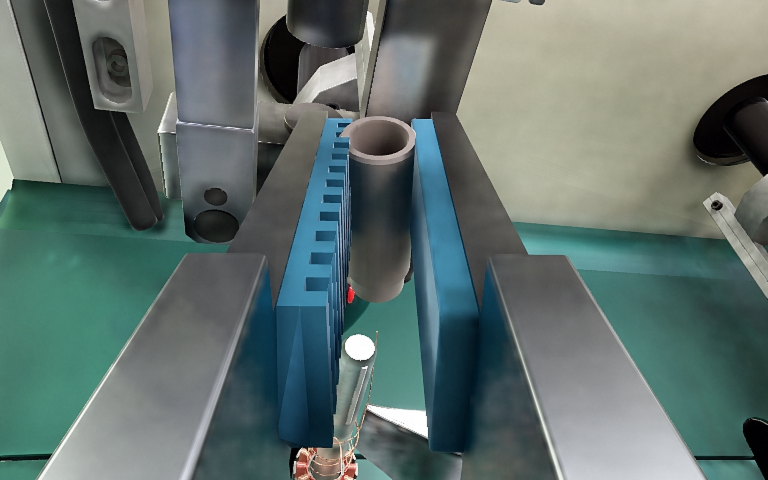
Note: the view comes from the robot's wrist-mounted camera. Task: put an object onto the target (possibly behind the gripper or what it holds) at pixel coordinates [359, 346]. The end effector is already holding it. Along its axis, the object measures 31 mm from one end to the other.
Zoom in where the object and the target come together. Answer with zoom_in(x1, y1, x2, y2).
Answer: zoom_in(260, 190, 540, 470)
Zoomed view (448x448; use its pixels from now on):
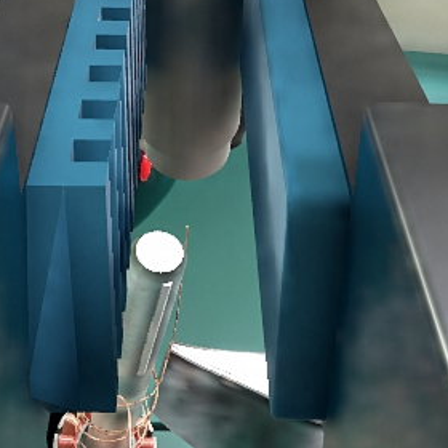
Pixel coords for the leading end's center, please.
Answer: [187, 147]
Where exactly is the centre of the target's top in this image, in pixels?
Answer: [159, 250]
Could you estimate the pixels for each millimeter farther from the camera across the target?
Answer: 6.7
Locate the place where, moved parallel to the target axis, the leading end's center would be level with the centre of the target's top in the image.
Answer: [158, 252]
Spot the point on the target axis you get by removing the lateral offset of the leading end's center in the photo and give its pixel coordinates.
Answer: [188, 145]
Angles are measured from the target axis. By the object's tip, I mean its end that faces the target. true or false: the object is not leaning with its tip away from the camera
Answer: false
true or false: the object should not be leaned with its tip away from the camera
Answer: true
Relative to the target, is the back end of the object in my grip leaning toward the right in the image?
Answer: No
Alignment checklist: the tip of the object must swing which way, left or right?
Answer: left
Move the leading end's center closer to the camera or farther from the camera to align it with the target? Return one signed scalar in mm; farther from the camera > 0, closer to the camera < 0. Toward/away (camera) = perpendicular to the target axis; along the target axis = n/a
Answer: 0.3
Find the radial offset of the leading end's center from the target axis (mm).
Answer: 0.3
